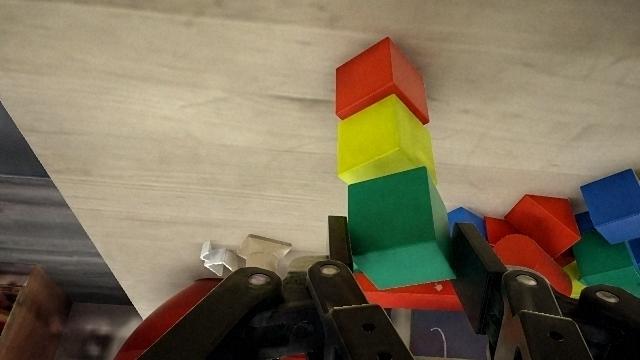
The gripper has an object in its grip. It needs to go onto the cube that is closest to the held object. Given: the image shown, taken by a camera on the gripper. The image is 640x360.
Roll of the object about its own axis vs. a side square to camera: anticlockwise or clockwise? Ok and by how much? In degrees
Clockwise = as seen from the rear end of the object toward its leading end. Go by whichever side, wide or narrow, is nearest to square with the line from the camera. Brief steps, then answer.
Across its leading end, its midline runs from (362, 204) to (436, 187)
Square to the camera, that would run from (359, 199) to (438, 193)
So it's rolled about 16° anticlockwise
Answer: 16 degrees anticlockwise
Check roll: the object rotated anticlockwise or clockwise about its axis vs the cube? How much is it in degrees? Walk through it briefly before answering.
Across its leading end, its midline runs from (362, 204) to (436, 187)
Matched to the cube, that would run from (366, 208) to (433, 182)
So it's rolled about 14° clockwise
Answer: 14 degrees clockwise
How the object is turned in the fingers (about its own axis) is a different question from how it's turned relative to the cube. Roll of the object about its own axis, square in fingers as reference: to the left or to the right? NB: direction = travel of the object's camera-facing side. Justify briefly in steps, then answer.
Across its leading end, its midline runs from (362, 204) to (436, 187)
Square in the fingers, that would run from (359, 194) to (436, 198)
So it's rolled about 28° to the left
Answer: left
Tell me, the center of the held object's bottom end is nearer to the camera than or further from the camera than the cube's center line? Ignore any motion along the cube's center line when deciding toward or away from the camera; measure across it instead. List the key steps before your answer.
Leading end at (398, 196), cube at (388, 181)
Gap along the axis ≈ 11.5 mm
Pushed straight on, it lands at (396, 171)
Its miss has a component of 9.3 px nearer to the camera
Scale that way ≈ 1.48 px/mm
Offset = 9.3 / 1.48 = 6.3 mm
Answer: nearer
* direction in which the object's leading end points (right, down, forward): [0.03, -0.81, 0.59]
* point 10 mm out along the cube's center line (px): (389, 202)
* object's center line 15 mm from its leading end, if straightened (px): (401, 231)
